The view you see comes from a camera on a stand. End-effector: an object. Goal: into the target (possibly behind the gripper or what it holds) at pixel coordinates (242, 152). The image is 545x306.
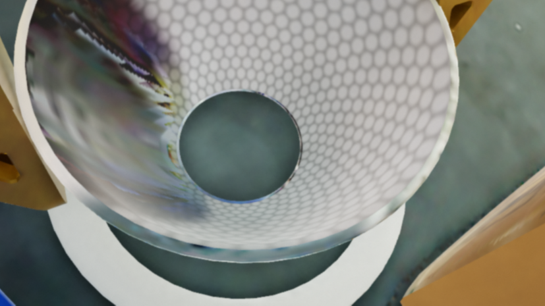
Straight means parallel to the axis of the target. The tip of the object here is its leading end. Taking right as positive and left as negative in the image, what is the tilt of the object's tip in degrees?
6°
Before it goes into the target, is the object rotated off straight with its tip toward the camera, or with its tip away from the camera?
It's rotated with its tip away from the camera.
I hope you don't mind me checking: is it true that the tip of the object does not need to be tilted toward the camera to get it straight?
No
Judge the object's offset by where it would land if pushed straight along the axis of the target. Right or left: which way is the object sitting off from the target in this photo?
left
